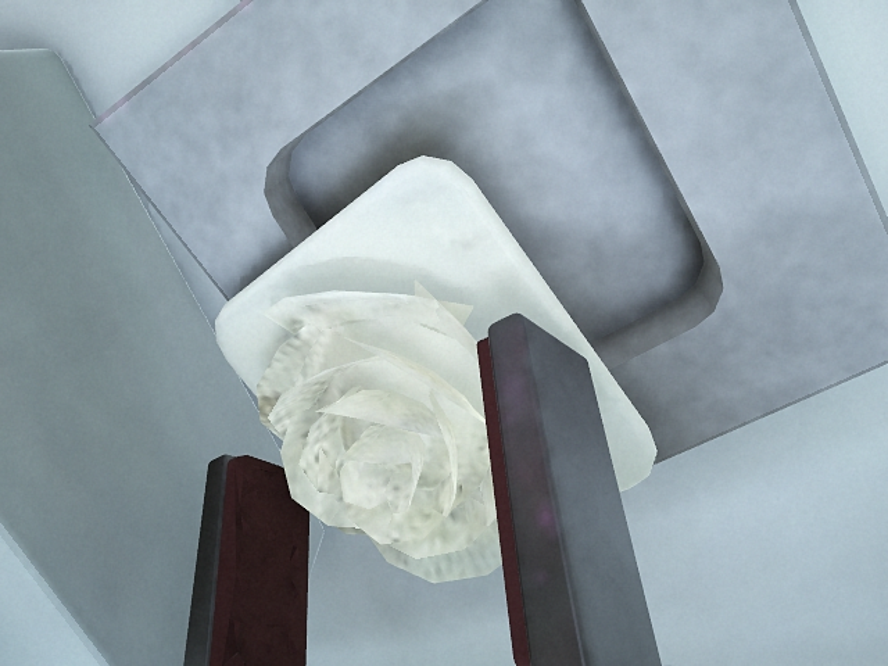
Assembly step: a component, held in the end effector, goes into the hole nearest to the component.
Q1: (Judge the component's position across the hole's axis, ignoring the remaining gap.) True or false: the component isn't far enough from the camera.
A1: False

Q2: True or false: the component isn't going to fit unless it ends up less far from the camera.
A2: True

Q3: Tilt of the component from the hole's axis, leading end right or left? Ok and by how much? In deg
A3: right, 11 degrees

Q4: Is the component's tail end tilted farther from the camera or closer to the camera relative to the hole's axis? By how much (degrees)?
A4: farther, 8 degrees

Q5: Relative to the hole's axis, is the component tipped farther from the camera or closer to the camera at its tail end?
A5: farther

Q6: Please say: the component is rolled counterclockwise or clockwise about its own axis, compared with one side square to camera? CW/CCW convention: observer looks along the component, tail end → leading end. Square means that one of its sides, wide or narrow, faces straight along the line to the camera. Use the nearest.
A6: clockwise

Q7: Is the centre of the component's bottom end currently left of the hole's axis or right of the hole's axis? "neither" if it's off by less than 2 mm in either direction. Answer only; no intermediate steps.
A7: left

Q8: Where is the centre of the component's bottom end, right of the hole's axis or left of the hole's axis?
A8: left

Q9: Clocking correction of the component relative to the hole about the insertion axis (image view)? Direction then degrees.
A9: CW 4 deg

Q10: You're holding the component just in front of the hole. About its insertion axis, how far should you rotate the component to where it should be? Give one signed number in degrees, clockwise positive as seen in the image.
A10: +4°
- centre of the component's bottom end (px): [418, 386]
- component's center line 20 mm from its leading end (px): [374, 458]
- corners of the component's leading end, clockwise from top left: [196, 320], [443, 132], [677, 463], [403, 558]
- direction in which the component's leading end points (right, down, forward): [0.31, -0.48, 0.82]
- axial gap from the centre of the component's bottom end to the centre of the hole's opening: 13.7 mm
